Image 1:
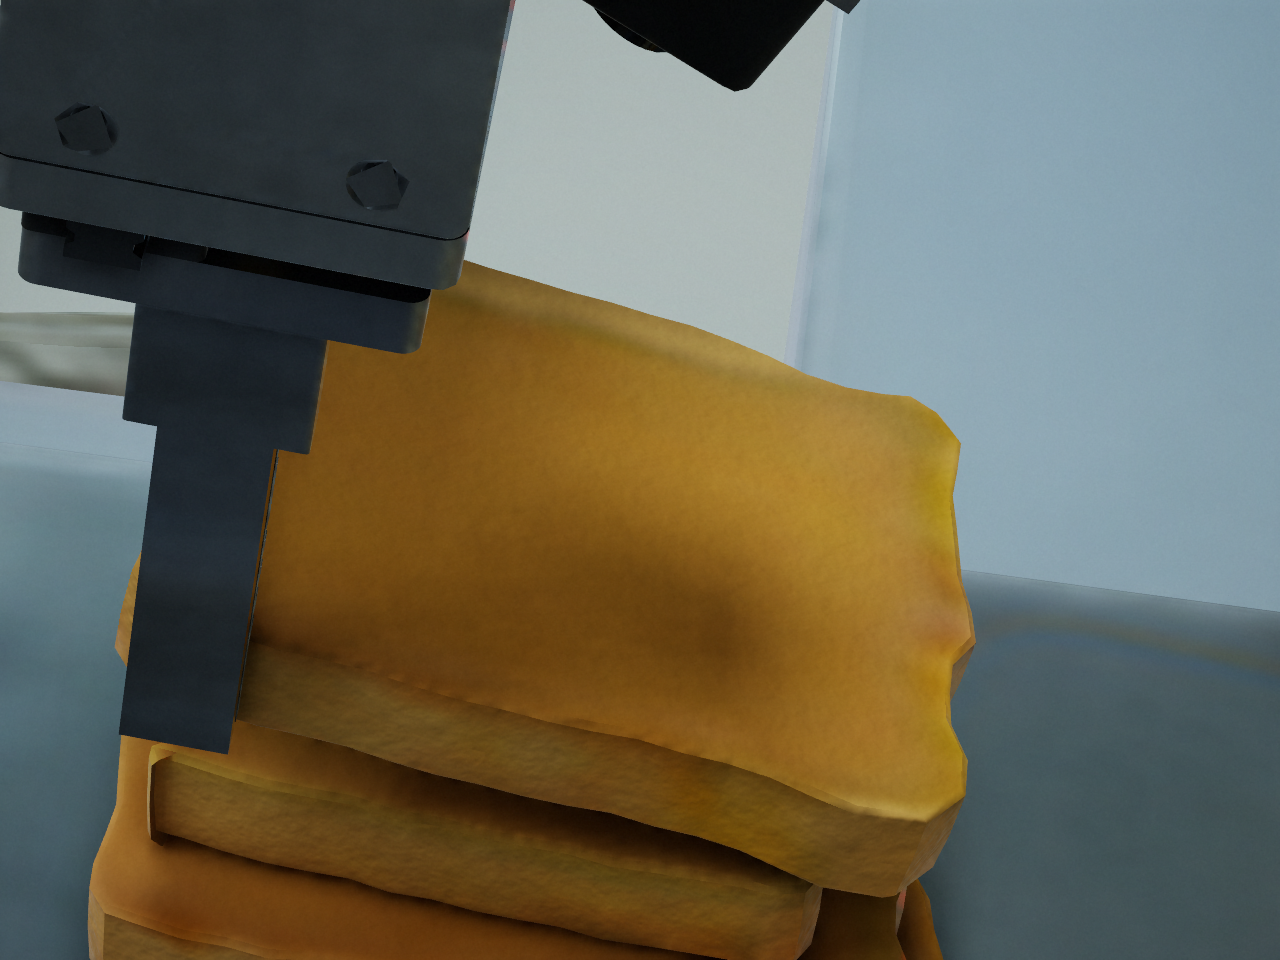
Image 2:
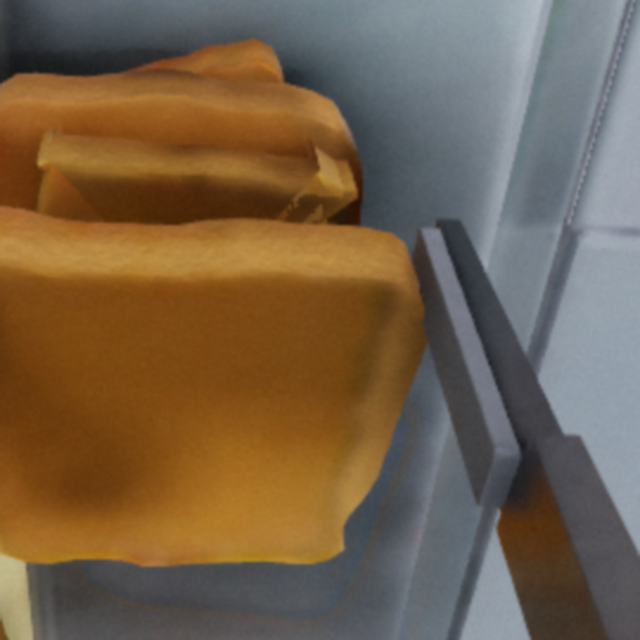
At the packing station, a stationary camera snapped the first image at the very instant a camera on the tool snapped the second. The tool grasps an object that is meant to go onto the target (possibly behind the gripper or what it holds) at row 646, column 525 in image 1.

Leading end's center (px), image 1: [564, 587]
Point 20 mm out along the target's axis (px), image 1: [538, 515]
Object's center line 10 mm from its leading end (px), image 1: [585, 523]
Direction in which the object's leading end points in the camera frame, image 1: [-0.25, 0.74, 0.63]
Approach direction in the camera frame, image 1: [-0.09, 0.77, 0.64]
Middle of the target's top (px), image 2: [184, 333]
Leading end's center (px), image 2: [178, 386]
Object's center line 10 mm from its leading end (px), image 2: [178, 431]
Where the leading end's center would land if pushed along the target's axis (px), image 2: [177, 348]
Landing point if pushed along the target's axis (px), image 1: [556, 657]
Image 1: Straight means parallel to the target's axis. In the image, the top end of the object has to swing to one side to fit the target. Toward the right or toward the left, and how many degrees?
Toward the left, 9°
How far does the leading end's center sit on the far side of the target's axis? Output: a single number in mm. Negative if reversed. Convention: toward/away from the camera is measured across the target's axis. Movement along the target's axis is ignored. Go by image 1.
-1
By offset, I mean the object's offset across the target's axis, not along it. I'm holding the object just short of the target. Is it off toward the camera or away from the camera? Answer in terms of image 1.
It's off toward the camera.
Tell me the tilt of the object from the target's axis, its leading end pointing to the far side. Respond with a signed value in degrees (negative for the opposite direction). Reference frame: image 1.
0
